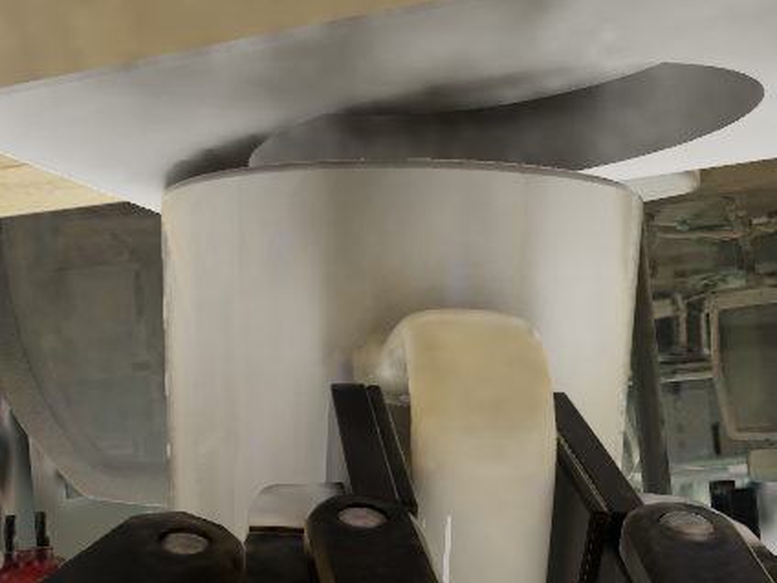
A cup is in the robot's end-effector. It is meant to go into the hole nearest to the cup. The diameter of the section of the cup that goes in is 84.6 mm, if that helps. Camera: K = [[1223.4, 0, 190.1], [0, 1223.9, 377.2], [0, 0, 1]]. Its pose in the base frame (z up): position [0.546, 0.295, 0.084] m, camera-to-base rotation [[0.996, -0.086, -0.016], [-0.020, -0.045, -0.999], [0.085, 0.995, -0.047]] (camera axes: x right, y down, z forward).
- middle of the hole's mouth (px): (494, 140)
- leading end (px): (394, 200)
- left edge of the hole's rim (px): (249, 172)
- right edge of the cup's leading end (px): (643, 199)
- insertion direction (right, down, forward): [-0.09, -1.00, 0.05]
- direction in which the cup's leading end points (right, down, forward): [0.03, -1.00, 0.01]
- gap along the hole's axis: 7.2 mm
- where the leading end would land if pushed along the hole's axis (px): (391, 160)
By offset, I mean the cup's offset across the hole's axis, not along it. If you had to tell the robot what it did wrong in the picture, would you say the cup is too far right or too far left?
I'd say it's too far left.
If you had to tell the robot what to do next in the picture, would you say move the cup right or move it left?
I'd say move it right.
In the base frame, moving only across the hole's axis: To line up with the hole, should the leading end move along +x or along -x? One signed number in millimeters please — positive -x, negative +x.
-16.4
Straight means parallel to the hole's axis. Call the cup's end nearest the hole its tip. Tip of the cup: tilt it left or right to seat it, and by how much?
Left by 7°
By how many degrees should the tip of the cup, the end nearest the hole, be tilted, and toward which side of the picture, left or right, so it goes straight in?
7° to the left
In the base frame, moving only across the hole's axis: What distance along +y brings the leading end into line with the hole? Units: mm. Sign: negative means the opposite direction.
9.1
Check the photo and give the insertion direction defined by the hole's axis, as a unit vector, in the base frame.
[0.00, 0.00, -1.00]
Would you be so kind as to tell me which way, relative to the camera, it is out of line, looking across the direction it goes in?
Away from the camera
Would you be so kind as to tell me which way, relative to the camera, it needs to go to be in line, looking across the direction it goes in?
Toward the camera
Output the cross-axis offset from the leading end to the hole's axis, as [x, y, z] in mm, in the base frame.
[16.4, 9.1, 0.0]
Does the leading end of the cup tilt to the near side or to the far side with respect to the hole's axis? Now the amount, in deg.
near side, 1 deg
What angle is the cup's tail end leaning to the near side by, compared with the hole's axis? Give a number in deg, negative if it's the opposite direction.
-1
